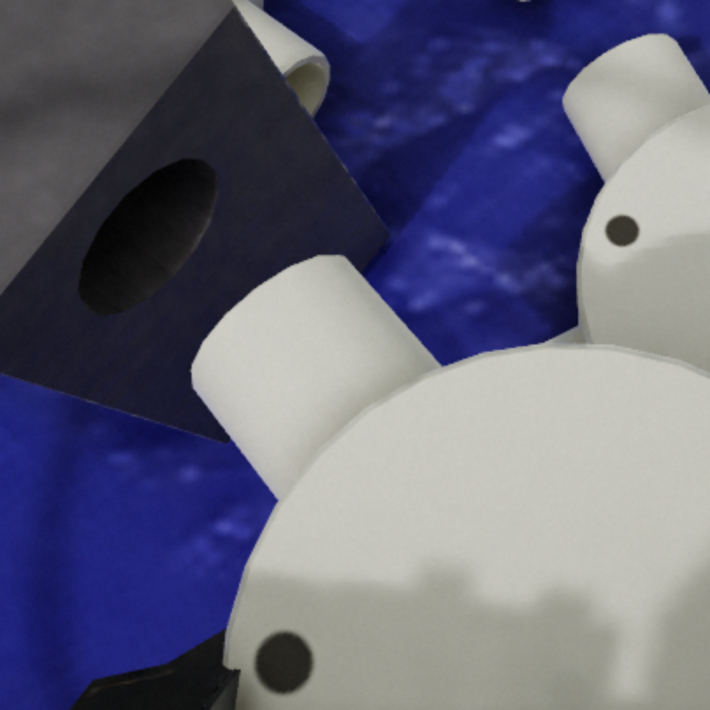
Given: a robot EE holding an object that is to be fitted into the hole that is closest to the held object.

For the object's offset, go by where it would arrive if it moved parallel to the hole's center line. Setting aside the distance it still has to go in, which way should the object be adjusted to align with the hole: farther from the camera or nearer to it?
Farther
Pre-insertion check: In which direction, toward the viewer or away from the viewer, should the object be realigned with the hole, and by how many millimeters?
Away from the viewer, 7 mm
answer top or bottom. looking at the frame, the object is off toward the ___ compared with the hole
top
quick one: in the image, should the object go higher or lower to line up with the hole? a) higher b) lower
b
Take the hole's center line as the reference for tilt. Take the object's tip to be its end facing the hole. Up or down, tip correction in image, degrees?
Down 12°
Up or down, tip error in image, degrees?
Up 12°
